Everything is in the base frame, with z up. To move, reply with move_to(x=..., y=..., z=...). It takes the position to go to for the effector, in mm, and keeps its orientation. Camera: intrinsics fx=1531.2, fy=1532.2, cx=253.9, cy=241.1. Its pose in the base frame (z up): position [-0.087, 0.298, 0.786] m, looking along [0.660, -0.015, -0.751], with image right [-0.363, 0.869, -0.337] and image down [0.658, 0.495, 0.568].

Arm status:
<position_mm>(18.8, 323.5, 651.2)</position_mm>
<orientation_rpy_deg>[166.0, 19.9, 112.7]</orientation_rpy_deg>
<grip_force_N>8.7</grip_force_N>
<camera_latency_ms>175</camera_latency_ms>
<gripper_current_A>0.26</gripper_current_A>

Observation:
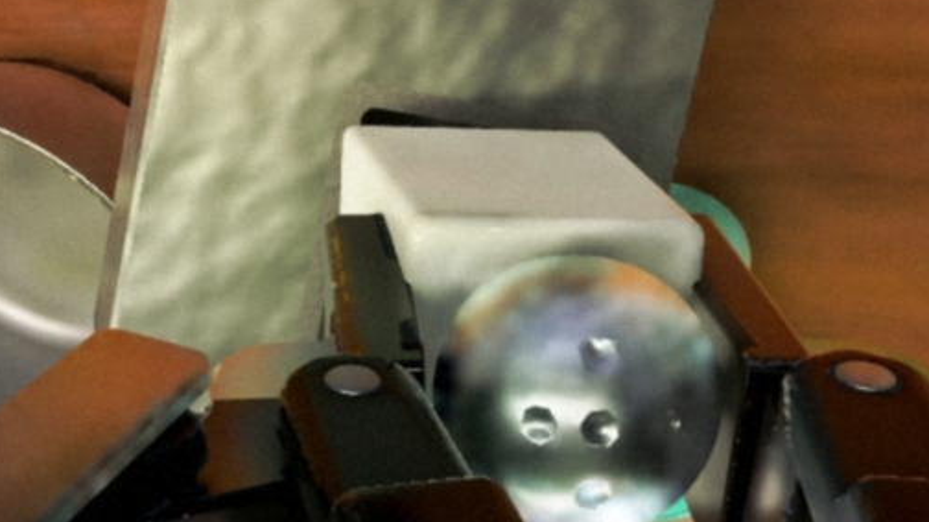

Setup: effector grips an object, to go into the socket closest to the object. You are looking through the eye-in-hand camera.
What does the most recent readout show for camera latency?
175 ms
